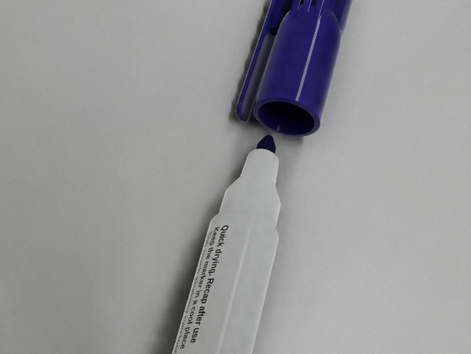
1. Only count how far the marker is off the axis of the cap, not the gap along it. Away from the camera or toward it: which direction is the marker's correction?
Toward the camera.
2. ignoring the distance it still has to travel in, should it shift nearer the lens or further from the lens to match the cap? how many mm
nearer the lens, 2.5 mm
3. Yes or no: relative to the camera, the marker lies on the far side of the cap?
Yes
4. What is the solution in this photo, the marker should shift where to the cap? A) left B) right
B
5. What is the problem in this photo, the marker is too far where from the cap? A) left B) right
A
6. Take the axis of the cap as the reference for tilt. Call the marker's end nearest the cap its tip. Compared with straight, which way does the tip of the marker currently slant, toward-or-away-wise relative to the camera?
Away from the camera
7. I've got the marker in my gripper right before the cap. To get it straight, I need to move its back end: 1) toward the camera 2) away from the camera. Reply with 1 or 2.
2
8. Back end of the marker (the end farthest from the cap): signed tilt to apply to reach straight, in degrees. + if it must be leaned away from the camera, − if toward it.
15°
